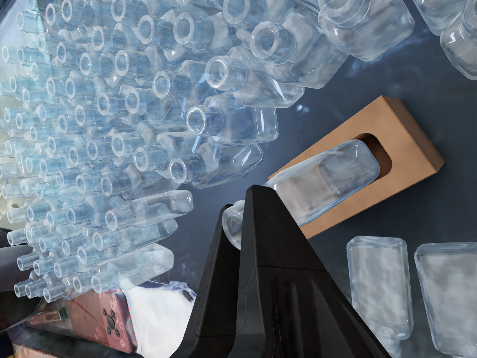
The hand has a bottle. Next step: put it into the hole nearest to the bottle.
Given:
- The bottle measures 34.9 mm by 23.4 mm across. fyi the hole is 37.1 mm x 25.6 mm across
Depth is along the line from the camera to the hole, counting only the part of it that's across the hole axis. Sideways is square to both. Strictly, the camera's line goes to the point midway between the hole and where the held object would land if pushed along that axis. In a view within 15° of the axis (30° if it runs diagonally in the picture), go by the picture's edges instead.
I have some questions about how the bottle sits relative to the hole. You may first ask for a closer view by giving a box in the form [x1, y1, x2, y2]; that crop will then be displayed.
[180, 50, 450, 320]
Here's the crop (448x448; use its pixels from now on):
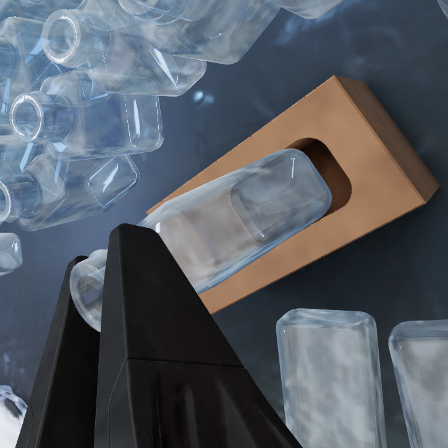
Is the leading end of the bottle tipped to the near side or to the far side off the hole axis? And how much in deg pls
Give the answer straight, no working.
15° to the near side
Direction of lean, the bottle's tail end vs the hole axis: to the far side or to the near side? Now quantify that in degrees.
15° to the far side
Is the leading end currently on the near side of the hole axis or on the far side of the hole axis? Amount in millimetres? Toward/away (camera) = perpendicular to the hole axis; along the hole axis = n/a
0 mm
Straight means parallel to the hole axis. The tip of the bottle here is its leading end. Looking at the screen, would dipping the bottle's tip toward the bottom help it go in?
Yes
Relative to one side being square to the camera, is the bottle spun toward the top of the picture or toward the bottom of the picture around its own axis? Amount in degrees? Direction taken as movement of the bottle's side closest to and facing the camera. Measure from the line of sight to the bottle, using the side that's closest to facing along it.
2° up
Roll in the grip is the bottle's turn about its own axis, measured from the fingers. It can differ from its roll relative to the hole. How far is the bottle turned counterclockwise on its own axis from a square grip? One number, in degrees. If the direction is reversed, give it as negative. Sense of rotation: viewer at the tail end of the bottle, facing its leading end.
1
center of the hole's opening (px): (287, 193)
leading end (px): (279, 196)
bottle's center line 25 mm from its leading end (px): (234, 221)
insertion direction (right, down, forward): [0.59, -0.15, 0.79]
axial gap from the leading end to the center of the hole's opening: 7 mm
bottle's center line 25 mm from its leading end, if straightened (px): (250, 207)
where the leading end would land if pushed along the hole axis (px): (286, 194)
